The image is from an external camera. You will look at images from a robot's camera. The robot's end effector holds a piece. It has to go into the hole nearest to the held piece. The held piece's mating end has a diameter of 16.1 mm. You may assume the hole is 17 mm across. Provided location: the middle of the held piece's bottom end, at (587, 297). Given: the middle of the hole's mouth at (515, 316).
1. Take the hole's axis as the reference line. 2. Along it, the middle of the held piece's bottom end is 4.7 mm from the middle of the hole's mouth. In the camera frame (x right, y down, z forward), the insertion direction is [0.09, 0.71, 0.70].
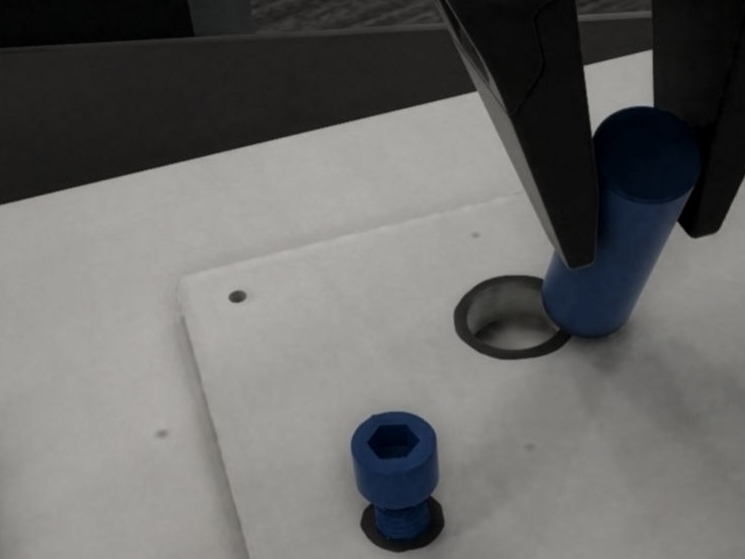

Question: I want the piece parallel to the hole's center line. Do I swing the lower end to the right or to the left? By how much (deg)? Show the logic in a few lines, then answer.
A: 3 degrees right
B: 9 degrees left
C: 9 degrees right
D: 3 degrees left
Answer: Lower end at (587, 297)
50 mm back along its center line: (647, 154)
If it were straight, that would be at (589, 49)
The difference has a component of 53.4 px to the right
At about 6.94 px/mm, that's 53.4 / 6.94 = 7.7 mm
Its upper end leans asin(7.7 / 50) = 9° that way, so its lower end points to the left
=> C
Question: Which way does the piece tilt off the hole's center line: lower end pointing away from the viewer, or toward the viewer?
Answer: Away
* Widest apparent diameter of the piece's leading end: 93 px
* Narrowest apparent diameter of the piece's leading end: 83 px
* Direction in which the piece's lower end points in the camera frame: [-0.04, 0.36, 0.93]
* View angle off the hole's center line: 47 degrees
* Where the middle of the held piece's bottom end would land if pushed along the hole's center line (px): (586, 317)
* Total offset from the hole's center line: 12.6 mm
